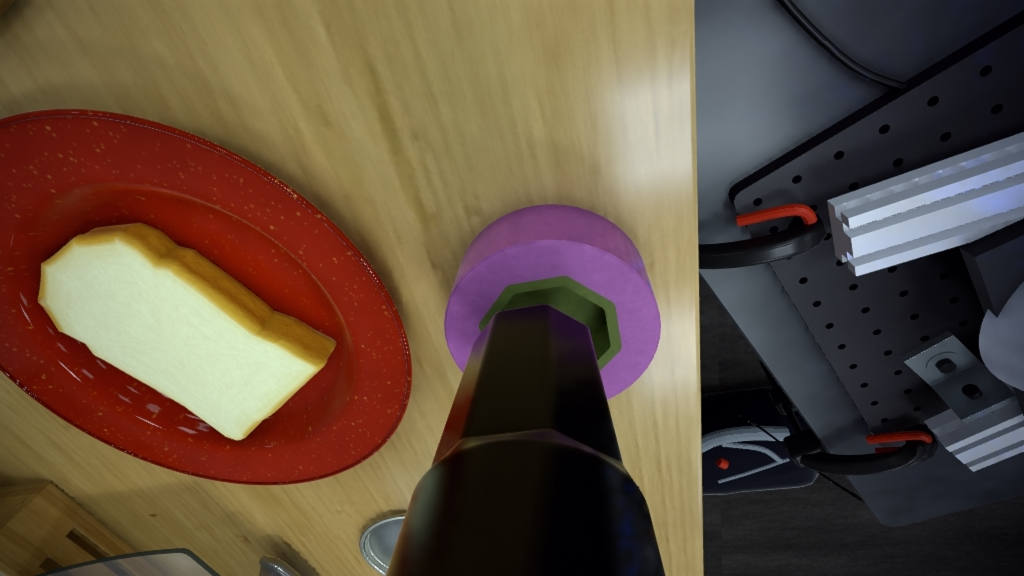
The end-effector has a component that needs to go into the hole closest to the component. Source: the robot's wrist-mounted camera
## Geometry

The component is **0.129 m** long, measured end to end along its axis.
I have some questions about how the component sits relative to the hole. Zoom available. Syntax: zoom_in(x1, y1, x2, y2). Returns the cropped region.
zoom_in(220, 116, 680, 576)
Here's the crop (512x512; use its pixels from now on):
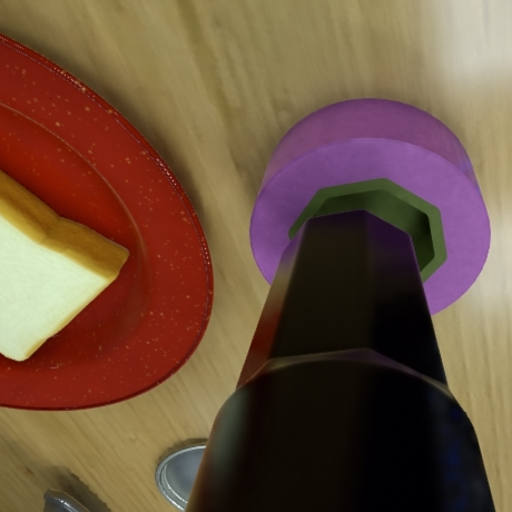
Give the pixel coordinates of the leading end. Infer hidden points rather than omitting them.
(350, 263)
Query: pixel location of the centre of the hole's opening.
(367, 245)
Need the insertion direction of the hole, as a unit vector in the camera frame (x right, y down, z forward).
[0.07, -0.54, 0.84]
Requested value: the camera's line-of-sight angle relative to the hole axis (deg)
39
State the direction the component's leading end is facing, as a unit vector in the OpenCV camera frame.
[0.07, -0.54, 0.84]
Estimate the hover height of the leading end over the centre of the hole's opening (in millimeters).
20.6
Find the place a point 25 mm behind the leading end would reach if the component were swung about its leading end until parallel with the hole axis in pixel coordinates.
(347, 310)
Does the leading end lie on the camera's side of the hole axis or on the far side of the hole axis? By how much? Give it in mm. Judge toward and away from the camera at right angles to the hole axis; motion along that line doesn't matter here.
7.2 mm to the camera's side
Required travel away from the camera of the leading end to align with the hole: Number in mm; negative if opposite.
7.2
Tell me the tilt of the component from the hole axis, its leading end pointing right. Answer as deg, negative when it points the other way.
0
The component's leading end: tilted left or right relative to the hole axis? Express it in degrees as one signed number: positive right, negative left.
0
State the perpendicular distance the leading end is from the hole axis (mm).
10.0
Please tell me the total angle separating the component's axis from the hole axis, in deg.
1
